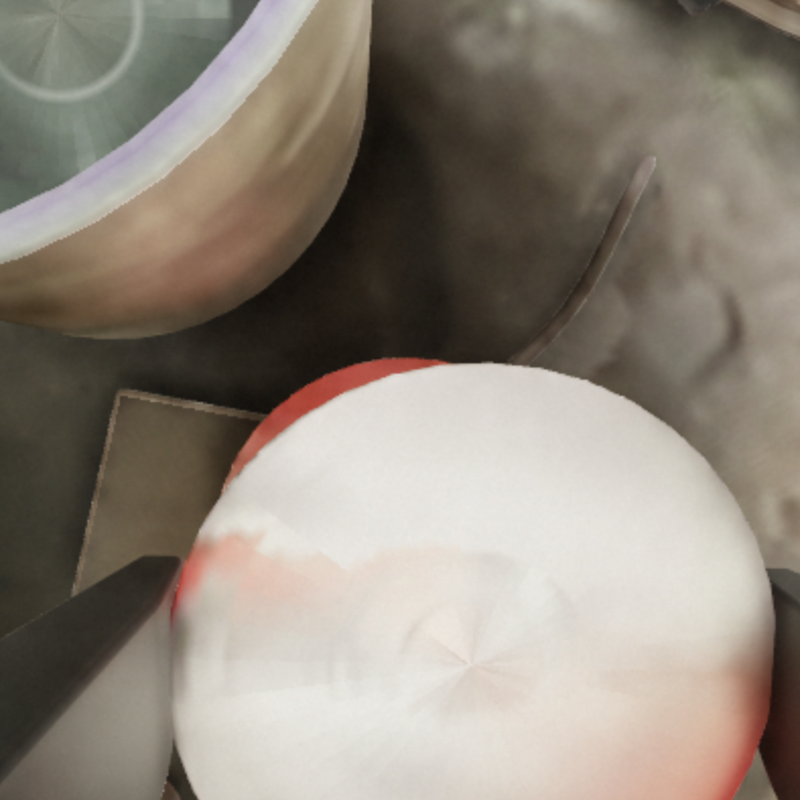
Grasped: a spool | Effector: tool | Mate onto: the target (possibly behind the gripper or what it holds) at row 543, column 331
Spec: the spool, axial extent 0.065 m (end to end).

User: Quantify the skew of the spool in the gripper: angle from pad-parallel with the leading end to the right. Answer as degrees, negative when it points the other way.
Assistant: -1
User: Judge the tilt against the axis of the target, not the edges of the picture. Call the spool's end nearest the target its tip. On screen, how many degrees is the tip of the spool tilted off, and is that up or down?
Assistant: 2°, up
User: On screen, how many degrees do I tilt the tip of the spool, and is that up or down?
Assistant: 2°, down
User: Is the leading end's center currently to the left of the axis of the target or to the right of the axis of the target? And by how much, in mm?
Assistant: right, 10 mm
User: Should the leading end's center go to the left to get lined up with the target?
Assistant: yes
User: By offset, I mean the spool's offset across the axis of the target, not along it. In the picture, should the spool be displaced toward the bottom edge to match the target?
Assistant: Yes
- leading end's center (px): (399, 541)
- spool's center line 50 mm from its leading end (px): (440, 625)
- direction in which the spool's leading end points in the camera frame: [0.00, -0.10, 0.99]
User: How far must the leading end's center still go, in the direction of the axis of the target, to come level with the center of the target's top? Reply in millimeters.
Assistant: Hard to tell when looking along the axis: roughly 0 to 18 mm. A look from the side would help.
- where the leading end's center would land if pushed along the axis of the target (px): (397, 536)
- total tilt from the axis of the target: 2°
